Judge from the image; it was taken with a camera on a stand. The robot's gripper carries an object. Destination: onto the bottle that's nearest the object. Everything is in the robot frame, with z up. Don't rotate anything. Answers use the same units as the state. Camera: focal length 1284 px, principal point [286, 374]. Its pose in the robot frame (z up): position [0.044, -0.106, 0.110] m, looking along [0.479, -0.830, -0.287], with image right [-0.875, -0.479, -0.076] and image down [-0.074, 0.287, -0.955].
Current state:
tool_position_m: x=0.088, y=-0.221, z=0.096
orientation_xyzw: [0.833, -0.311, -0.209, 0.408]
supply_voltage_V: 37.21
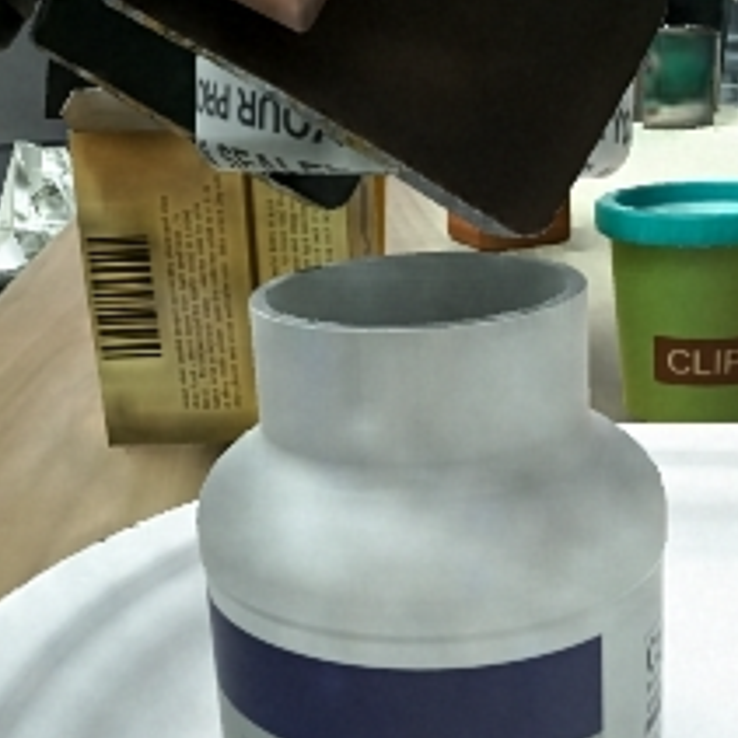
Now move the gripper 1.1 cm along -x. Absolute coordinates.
x=0.077, y=-0.221, z=0.096
